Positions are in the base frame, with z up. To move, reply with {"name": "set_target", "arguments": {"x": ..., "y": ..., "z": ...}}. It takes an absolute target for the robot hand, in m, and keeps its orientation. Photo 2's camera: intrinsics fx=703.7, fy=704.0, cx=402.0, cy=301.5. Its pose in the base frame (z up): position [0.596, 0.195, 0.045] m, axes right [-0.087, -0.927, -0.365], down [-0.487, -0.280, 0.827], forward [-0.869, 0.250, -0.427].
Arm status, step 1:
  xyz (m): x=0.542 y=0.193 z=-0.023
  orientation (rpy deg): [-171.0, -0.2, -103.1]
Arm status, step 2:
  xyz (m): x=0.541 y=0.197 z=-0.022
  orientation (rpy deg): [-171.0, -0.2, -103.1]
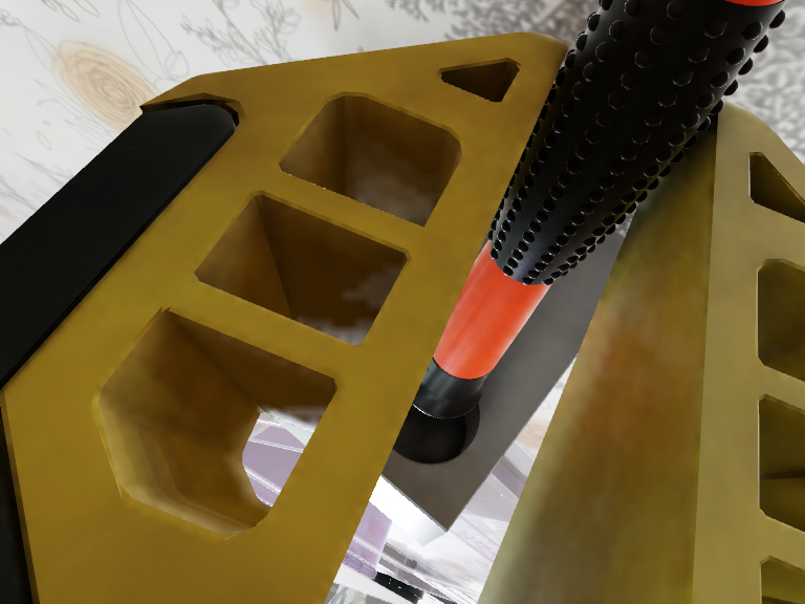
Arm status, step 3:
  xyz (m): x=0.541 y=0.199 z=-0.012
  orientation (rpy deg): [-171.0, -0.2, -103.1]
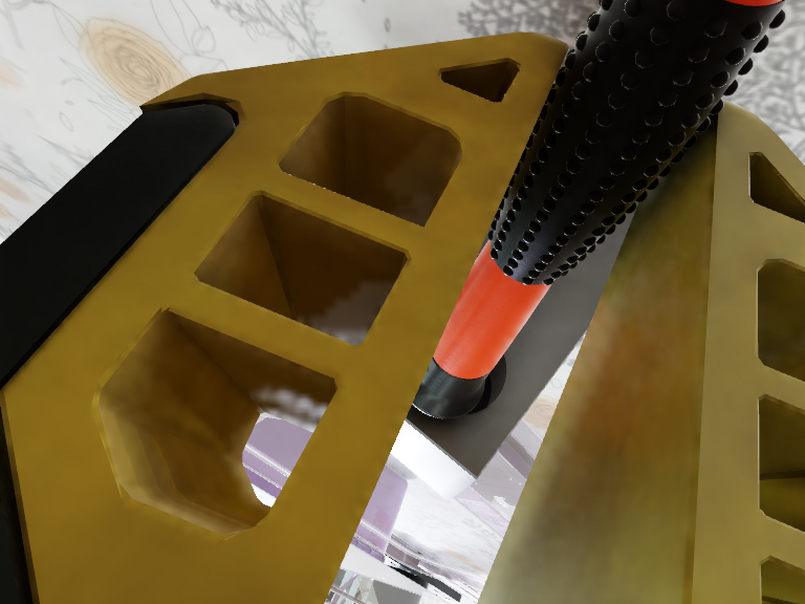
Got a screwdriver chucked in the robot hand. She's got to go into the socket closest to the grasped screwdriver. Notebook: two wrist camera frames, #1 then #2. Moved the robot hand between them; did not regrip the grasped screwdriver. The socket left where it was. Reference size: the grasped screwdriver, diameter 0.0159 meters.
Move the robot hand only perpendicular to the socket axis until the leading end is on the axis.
{"name": "set_target", "arguments": {"x": 0.541, "y": 0.197, "z": -0.017}}
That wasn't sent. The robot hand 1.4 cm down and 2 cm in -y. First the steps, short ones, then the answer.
Now at x=0.541 y=0.199 z=-0.012
Move by x=0.000 y=-0.020 z=-0.014
x: 0.541 + 0.000 = 0.541
y: 0.199 - 0.020 = 0.179
z: -0.012 - 0.014 = -0.026
So: {"name": "set_target", "arguments": {"x": 0.541, "y": 0.179, "z": -0.026}}
